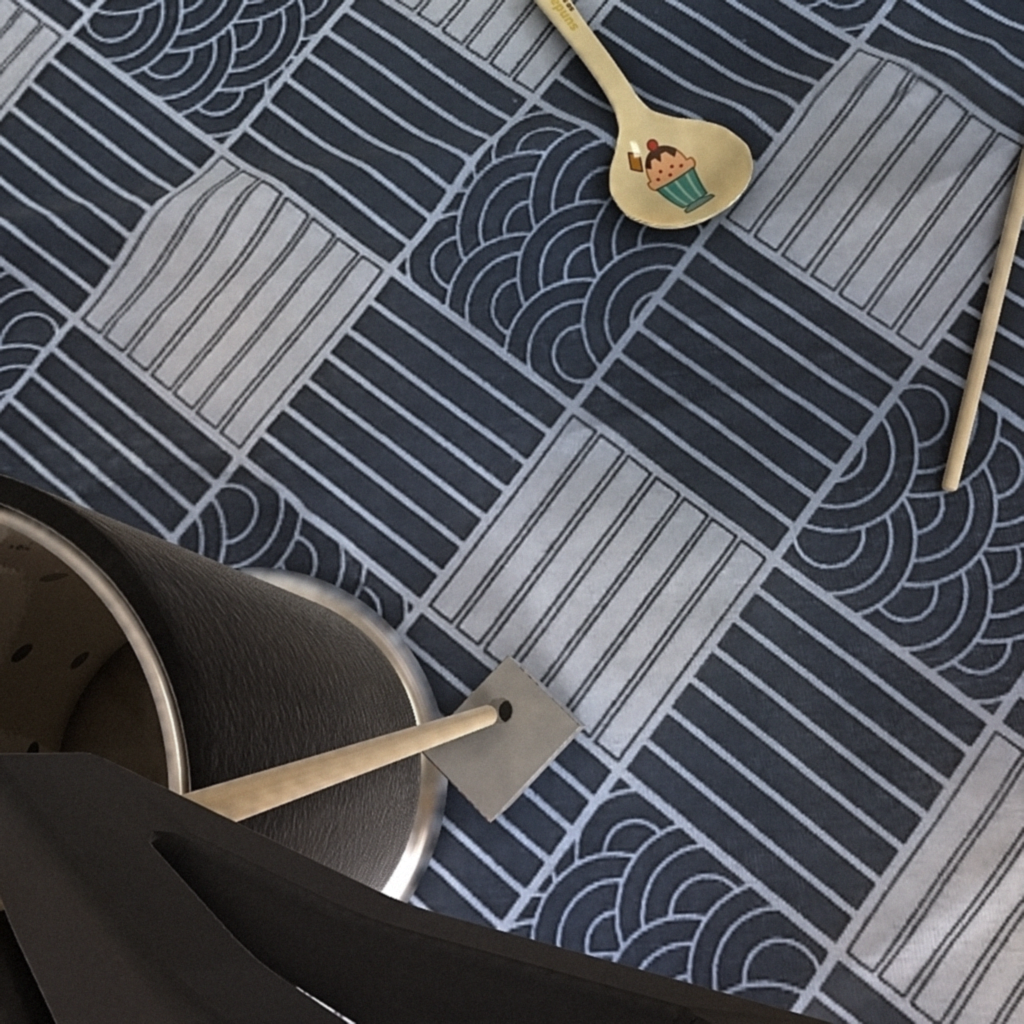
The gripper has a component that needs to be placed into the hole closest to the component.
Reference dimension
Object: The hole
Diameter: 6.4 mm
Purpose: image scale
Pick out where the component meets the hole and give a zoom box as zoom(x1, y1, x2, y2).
zoom(440, 650, 540, 750)
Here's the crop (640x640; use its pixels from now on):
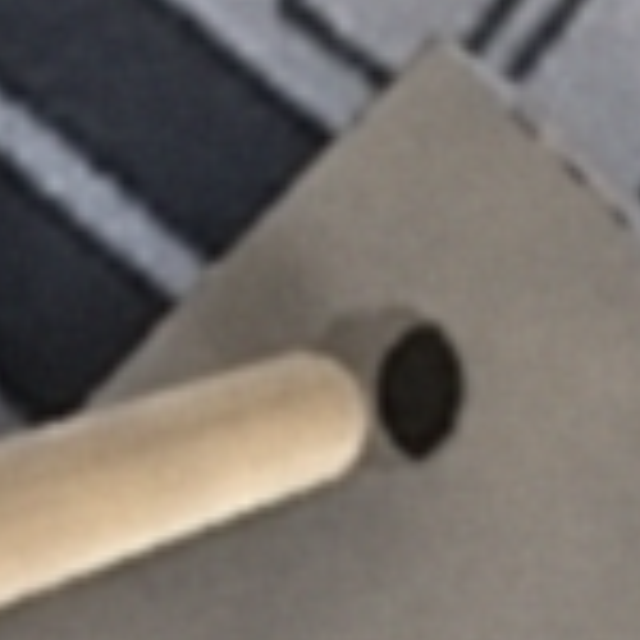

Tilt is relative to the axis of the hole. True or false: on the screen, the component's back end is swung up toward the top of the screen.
False

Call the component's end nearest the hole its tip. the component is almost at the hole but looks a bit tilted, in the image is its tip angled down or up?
its tip is angled up.

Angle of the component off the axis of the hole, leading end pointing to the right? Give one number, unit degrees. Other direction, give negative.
6

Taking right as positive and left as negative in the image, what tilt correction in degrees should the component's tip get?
-6°

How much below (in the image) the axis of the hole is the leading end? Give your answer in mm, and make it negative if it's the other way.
1.2

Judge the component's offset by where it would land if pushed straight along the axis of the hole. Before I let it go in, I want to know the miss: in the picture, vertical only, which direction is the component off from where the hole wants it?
Down

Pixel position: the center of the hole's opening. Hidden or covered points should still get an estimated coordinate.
(382, 387)

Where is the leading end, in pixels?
(307, 417)

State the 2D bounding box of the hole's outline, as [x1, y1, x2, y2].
[300, 303, 463, 470]

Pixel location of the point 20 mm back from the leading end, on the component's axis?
(184, 459)

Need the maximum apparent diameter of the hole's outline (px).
168 px

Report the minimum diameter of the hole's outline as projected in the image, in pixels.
162 px

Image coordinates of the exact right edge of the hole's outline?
(465, 386)

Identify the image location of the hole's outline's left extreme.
(299, 387)

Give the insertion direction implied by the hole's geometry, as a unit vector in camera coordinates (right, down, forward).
[0.09, 0.20, 0.98]

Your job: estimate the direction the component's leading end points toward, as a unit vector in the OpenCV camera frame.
[0.19, 0.12, 0.97]

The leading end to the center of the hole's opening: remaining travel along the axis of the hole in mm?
Can't tell exactly when looking along the axis: probably 0 to 12 mm. A look from the side would settle it.

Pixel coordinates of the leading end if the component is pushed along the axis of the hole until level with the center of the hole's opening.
(317, 418)

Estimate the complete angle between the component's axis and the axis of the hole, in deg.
7°
